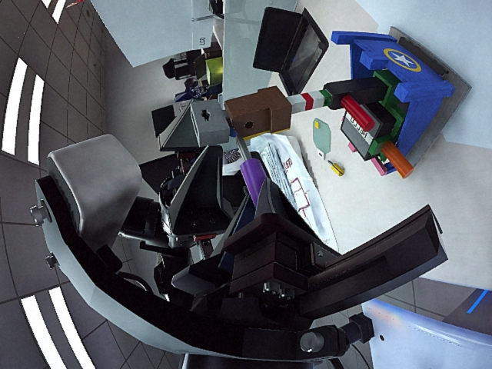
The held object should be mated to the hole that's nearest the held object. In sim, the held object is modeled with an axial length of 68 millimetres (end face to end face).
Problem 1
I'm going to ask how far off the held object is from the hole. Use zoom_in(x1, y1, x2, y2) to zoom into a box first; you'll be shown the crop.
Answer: zoom_in(190, 90, 290, 190)
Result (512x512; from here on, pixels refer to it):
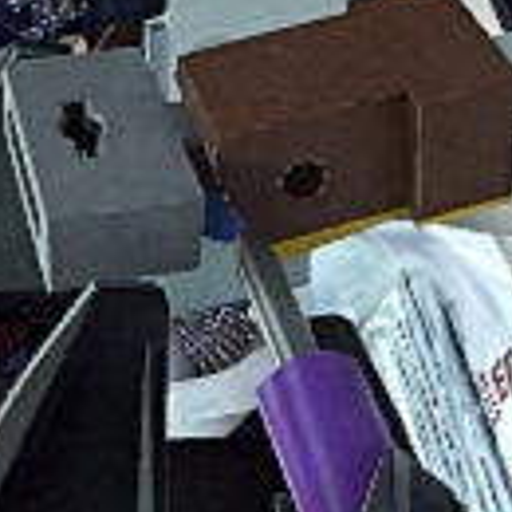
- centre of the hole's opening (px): (304, 183)
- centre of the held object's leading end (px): (245, 235)
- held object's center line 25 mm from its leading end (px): (295, 356)
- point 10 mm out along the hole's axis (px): (325, 223)
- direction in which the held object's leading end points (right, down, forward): [-0.32, -0.83, 0.46]
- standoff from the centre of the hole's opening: 4 mm
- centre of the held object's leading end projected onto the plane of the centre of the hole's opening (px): (237, 218)
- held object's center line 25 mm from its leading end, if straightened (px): (295, 348)
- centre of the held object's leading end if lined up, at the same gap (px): (313, 200)

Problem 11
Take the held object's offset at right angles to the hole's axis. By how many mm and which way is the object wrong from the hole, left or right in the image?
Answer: 12 mm left

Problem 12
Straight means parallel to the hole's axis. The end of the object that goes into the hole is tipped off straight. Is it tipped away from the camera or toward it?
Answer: toward

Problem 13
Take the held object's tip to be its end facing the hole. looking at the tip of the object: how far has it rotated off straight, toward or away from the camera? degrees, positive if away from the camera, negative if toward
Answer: -4°
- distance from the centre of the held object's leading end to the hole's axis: 12 mm
